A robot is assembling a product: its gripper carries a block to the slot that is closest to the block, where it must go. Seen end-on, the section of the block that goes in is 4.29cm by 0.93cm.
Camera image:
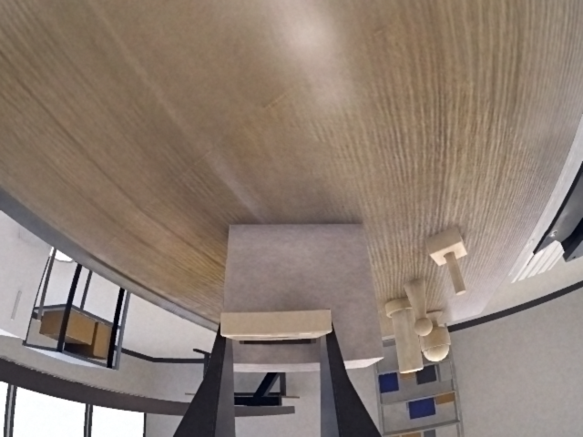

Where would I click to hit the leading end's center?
[276, 331]
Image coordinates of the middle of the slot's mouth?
[277, 336]
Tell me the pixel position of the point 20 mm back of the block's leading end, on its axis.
[276, 328]
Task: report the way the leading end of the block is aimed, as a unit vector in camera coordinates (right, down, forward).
[-0.05, 0.43, 0.90]
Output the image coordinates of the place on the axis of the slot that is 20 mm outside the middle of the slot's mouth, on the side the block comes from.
[277, 327]
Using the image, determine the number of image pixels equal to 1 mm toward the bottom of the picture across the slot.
1.7
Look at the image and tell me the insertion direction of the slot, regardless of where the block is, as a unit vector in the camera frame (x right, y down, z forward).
[-0.04, 0.58, 0.81]
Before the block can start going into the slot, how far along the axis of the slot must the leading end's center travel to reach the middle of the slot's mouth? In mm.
Can't tell exactly when looking along the axis: about 7 to 25 mm. A look from the side would settle it.
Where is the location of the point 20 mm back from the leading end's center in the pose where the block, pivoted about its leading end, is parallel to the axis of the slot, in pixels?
[276, 320]
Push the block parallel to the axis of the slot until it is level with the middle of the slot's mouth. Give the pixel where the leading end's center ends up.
[276, 337]
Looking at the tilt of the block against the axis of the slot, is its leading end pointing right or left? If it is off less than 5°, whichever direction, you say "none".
none
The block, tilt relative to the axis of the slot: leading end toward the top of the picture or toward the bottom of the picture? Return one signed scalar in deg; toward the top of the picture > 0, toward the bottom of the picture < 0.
10
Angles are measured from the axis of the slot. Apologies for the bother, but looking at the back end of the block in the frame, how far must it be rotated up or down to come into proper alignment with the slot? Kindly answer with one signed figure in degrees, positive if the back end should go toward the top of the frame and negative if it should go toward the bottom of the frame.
+10°
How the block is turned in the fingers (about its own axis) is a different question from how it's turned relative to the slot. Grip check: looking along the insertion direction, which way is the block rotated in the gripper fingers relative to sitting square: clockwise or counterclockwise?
Counterclockwise
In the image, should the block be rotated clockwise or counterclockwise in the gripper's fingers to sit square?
clockwise
